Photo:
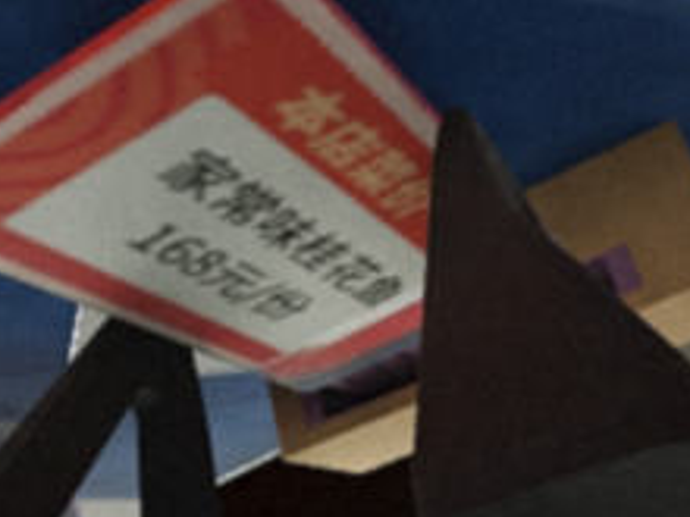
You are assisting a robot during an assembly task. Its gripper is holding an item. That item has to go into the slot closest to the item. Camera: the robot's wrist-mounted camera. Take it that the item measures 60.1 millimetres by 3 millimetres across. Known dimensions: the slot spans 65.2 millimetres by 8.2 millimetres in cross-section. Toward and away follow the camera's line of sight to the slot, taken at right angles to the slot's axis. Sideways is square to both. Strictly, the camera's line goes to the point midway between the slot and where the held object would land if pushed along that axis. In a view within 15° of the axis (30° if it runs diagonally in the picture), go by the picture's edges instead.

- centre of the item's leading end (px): [431, 327]
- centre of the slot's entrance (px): [458, 341]
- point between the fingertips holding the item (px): [302, 235]
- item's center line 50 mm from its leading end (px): [278, 230]
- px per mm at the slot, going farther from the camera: 4.5
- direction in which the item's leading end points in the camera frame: [0.46, 0.36, 0.82]
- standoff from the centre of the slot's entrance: 7.0 mm
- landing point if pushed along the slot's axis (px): [446, 335]
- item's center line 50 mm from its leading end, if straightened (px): [285, 251]

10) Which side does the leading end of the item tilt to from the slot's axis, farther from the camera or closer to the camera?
closer

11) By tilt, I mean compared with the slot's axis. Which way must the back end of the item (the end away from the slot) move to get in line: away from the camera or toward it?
Toward it

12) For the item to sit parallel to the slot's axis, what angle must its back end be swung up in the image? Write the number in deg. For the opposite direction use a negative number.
-3

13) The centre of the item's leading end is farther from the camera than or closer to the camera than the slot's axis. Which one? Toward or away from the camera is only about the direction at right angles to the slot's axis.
farther

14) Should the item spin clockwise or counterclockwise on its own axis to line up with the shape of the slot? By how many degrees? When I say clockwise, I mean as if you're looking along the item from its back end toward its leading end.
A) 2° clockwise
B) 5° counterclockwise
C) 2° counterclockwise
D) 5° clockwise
A

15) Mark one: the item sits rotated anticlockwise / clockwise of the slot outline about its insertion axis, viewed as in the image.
anticlockwise
